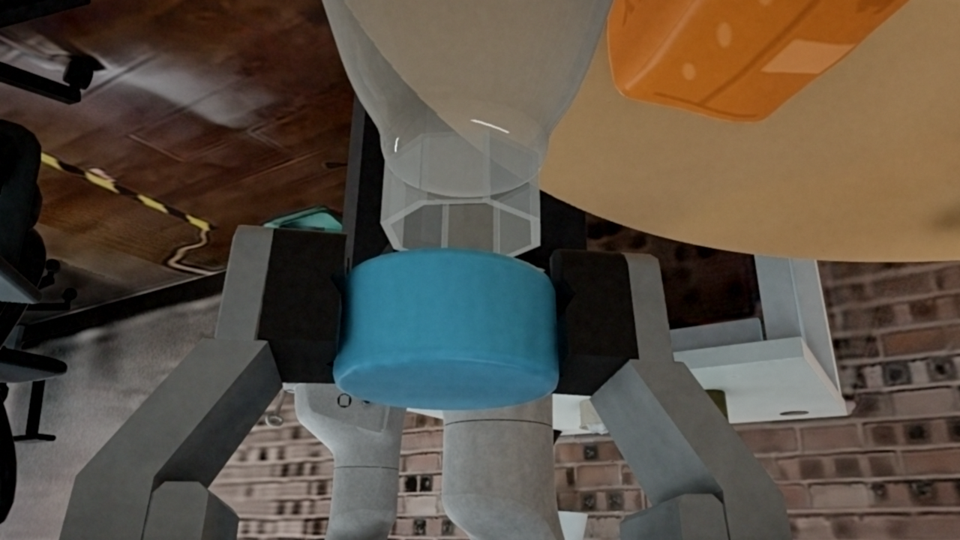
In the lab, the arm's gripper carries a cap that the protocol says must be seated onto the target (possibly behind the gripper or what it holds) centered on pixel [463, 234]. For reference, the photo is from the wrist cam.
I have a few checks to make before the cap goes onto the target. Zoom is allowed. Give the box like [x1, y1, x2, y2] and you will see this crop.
[270, 140, 620, 490]
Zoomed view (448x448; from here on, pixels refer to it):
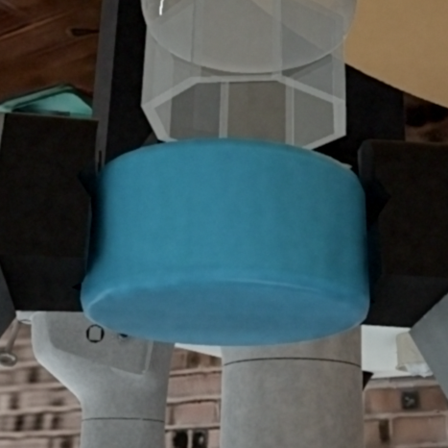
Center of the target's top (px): (247,121)
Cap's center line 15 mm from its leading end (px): (225,320)
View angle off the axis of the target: 66 degrees
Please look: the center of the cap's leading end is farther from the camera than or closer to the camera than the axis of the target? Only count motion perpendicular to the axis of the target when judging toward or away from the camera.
Closer
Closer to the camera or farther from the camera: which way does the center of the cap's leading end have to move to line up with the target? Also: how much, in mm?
Farther, 2 mm
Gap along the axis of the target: 10 mm
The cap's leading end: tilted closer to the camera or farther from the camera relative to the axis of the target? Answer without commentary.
Farther
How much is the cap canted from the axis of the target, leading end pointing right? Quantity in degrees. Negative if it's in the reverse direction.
0
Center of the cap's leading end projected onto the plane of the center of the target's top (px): (231,111)
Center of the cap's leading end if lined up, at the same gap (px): (245,197)
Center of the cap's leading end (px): (228,190)
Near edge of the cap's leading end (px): (228,132)
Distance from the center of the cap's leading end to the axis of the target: 3 mm
